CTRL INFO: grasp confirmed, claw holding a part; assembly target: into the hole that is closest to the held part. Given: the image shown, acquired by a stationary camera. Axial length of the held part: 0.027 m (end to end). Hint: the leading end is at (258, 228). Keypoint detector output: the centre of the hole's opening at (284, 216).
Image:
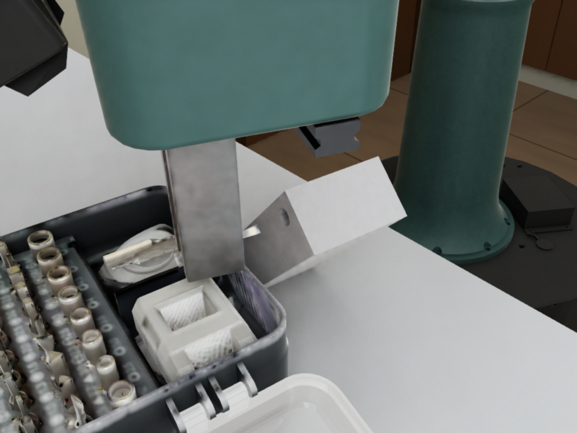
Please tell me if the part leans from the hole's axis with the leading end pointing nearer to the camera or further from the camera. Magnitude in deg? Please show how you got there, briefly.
If it were straight, the part would be seen about 68° from end-on
It's seen about 87° from end-on
Its rear end leans 87 - 68 = 19° further from the camera, so its leading end points nearer to the camera
Answer: nearer, 19 deg

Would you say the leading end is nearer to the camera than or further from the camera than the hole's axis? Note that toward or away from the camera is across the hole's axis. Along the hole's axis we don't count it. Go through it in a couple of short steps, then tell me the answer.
Leading end at (258, 228), hole at (284, 216)
Gap along the axis ≈ 8.5 mm
Pushed straight in, it lands at (281, 219)
Its miss has a component of 3.5 px further from the camera
Scale that way ≈ 1.31 px/mm
Offset = 3.5 / 1.31 = 2.7 mm
Answer: further
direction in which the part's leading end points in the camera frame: [0.93, -0.36, 0.11]
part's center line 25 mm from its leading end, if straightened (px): (185, 257)
